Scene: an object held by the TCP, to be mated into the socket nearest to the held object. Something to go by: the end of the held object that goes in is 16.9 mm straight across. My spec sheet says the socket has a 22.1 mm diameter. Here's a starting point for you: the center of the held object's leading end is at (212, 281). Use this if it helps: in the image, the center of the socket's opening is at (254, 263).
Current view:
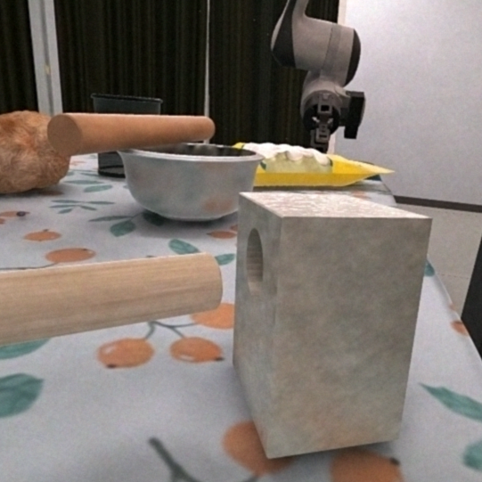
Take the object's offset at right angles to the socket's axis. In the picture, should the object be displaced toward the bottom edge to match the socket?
No

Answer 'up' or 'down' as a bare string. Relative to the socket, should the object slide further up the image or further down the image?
up

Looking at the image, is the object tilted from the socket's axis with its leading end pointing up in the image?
Yes

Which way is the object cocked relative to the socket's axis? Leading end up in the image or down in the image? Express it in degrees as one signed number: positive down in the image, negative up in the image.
-5

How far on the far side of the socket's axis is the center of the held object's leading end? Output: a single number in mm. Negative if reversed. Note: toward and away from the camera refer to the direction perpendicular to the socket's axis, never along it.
-4

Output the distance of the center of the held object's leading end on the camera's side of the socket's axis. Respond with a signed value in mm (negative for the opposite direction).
4

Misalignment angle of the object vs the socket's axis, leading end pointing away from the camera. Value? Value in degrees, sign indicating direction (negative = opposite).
13

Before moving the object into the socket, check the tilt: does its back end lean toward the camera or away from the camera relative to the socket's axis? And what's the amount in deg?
Toward, 13°

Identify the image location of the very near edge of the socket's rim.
(263, 262)

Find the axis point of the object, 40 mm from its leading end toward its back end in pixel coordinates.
(60, 301)

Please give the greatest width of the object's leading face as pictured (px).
58 px

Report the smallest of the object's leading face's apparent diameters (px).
21 px

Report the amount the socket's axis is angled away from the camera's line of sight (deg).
76°

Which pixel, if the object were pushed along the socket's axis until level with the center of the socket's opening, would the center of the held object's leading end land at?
(258, 279)
